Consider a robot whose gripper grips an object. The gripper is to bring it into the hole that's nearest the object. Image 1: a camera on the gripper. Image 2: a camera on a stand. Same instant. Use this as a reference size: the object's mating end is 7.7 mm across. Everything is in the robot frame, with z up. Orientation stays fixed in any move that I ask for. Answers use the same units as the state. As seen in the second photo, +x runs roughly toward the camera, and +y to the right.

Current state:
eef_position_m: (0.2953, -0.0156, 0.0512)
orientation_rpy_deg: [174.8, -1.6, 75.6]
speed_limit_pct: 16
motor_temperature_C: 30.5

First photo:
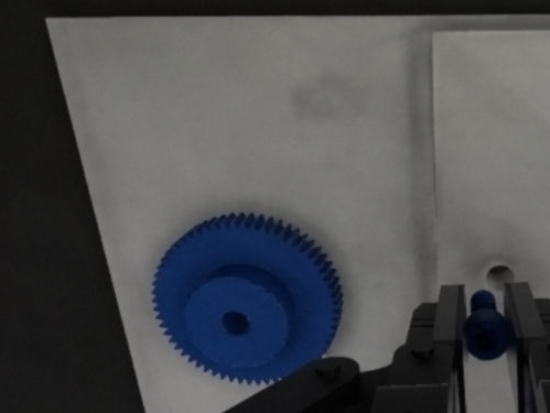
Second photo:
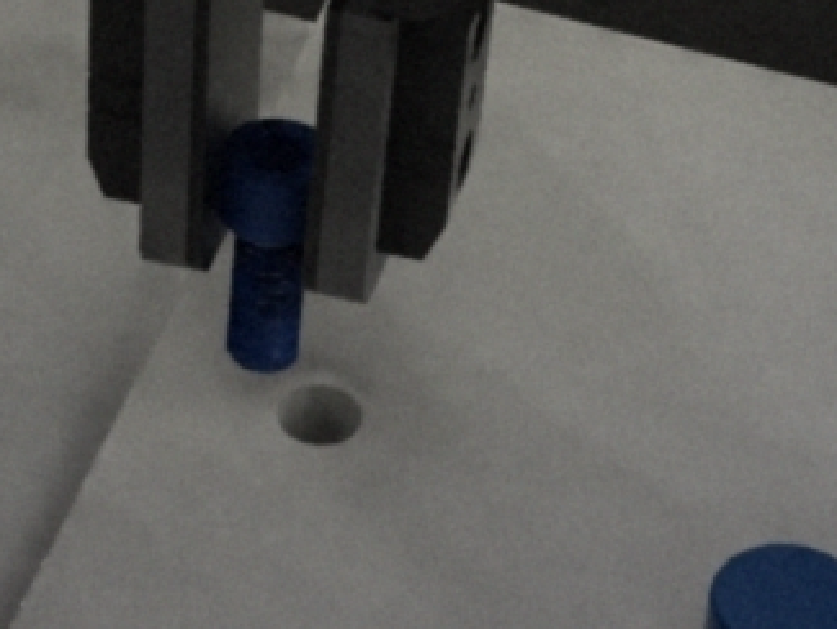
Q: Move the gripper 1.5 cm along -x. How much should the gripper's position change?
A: (-0.0150, 0.0000, 0.0000)
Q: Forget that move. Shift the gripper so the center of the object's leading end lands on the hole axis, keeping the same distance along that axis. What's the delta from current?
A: (-0.0010, 0.0068, 0.0000)
